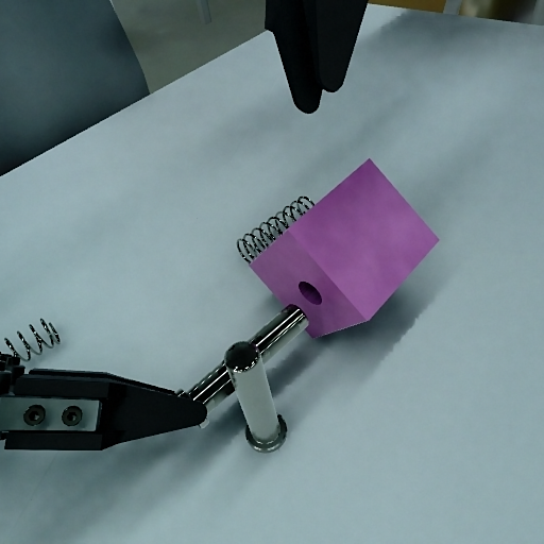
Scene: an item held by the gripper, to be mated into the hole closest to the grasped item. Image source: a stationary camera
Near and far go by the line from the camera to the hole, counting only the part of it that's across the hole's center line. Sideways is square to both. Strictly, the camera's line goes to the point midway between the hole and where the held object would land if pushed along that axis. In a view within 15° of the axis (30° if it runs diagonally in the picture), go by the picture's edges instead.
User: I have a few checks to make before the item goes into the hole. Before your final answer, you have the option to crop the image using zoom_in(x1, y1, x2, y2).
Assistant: zoom_in(230, 260, 360, 390)
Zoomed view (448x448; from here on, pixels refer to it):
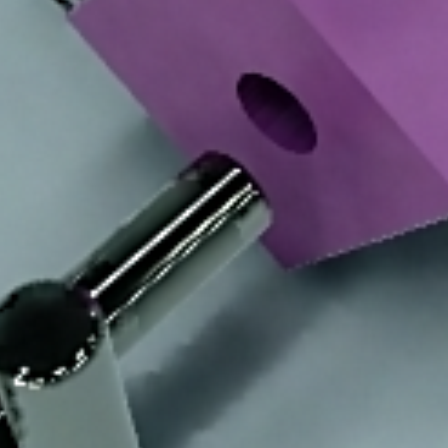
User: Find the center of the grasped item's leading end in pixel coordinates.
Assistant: [241, 184]
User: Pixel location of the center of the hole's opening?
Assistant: [276, 113]
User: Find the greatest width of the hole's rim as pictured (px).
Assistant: 103 px
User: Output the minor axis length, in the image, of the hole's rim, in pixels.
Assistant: 48 px
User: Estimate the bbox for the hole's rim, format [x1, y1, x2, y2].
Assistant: [236, 73, 316, 153]
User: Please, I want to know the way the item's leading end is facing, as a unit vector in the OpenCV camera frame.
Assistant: [0.73, -0.58, 0.36]
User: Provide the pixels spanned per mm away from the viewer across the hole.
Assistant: 3.9
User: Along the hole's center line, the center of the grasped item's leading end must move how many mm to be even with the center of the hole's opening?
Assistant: 8.1 mm
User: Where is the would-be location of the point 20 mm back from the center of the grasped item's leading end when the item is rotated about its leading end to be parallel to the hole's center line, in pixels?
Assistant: [131, 297]
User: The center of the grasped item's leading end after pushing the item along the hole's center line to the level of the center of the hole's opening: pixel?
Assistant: [283, 142]
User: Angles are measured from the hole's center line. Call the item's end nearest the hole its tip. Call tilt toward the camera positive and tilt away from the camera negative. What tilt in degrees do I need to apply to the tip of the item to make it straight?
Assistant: -5.2°
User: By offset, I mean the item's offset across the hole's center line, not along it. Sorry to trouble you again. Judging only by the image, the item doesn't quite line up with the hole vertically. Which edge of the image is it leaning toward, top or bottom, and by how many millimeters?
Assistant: Bottom, 3.1 mm
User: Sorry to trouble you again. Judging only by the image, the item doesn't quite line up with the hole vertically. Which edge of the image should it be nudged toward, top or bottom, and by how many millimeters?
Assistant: Top, 3.1 mm
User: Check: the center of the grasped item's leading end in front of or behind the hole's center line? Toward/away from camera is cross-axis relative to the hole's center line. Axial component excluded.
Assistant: behind
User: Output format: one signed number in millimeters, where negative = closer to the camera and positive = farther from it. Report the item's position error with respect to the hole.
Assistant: 4.0
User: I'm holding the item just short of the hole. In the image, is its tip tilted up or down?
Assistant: Down
